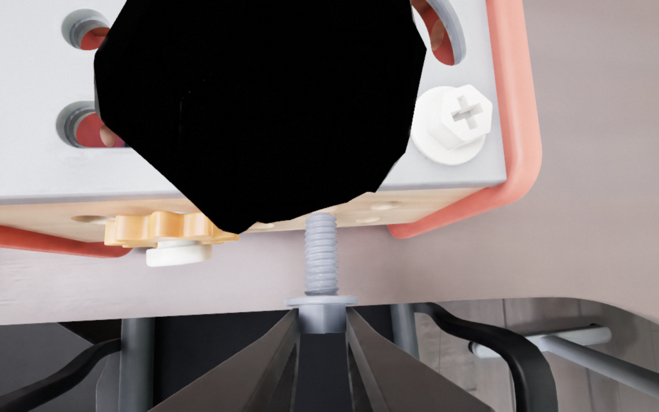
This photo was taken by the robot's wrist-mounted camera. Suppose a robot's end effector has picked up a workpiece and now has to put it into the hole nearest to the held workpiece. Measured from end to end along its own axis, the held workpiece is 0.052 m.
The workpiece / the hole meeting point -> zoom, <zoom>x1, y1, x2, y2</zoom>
<zoom>210, 150, 390, 330</zoom>
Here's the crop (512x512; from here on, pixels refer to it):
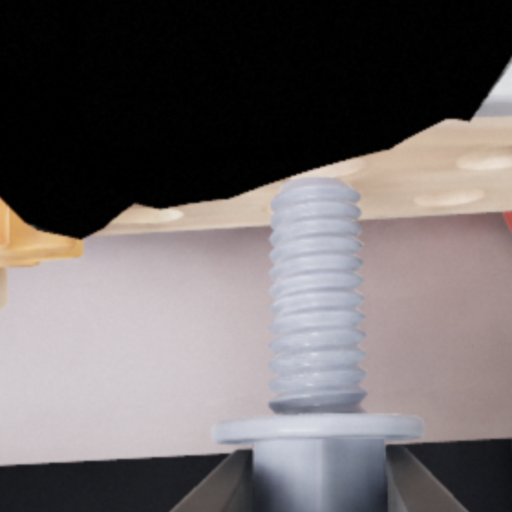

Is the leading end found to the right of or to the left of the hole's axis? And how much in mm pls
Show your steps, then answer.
Leading end at (318, 189), hole at (317, 167)
Gap along the axis ≈ 4.9 mm
Pushed straight in, it lands at (315, 162)
Its miss has a component of 1.2 px to the left
Scale that way ≈ 5.55 px/mm
Offset = 1.2 / 5.55 = 0.2 mm
Answer: left, 0.2 mm

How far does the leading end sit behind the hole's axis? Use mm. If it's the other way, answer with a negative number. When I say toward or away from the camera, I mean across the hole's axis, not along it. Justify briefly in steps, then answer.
Leading end at (318, 189), hole at (317, 167)
Gap along the axis ≈ 4.9 mm
Pushed straight in, it lands at (315, 162)
Its miss has a component of 5.6 px toward the viewer
Scale that way ≈ 1.42 px/mm
Offset = 5.6 / 1.42 = 3.9 mm
Answer: -3.9

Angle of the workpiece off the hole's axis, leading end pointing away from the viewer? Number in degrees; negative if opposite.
+7

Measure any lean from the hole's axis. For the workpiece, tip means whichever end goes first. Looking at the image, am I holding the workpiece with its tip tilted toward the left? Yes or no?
No

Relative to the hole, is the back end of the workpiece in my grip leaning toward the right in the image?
No
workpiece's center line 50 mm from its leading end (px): (322, 501)
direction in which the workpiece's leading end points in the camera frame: [-0.03, -0.92, 0.38]
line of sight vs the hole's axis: 75 degrees
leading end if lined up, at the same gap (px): (319, 193)
